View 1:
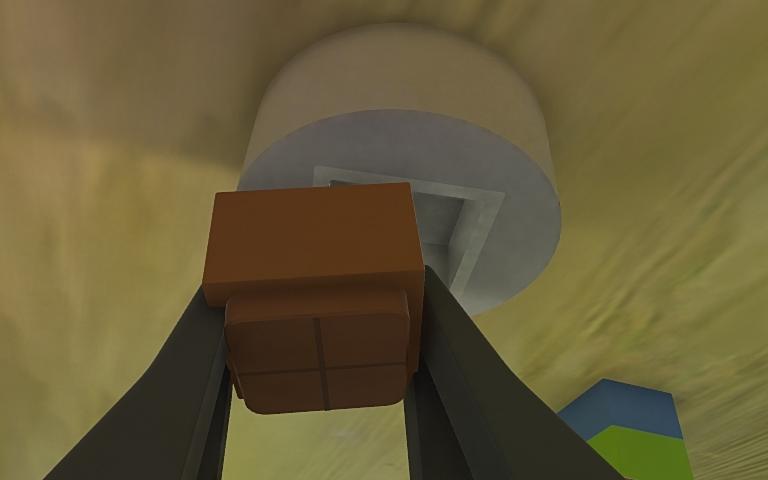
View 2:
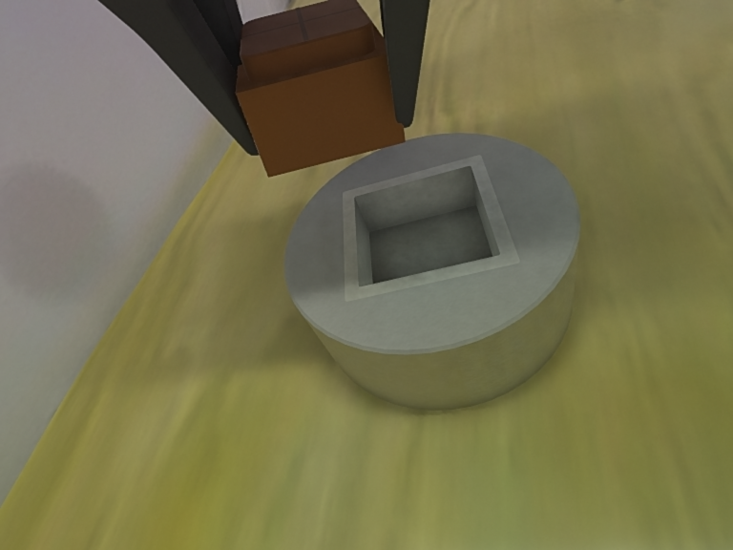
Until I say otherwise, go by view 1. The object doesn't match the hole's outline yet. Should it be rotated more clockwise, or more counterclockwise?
It should be rotated more clockwise.
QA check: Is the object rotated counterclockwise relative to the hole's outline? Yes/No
Yes
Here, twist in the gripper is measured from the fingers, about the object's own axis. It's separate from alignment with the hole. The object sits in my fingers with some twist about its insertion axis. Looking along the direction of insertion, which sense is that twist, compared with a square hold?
Counterclockwise
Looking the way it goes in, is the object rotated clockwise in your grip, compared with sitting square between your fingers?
No
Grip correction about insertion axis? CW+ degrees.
+9°
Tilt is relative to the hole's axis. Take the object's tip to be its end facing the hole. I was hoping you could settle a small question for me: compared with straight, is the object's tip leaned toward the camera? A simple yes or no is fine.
No
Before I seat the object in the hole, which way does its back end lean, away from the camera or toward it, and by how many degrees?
Toward the camera, by 5 degrees.
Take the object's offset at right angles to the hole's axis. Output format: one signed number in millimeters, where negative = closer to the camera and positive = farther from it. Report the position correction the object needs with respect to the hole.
19.4
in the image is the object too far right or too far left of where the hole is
too far left
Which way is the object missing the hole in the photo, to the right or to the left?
It's missing it to the left.
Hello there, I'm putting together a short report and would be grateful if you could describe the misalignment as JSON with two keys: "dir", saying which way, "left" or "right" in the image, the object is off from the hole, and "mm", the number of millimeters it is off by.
{"dir": "left", "mm": 14.8}
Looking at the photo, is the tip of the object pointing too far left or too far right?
It's pointing too far left.
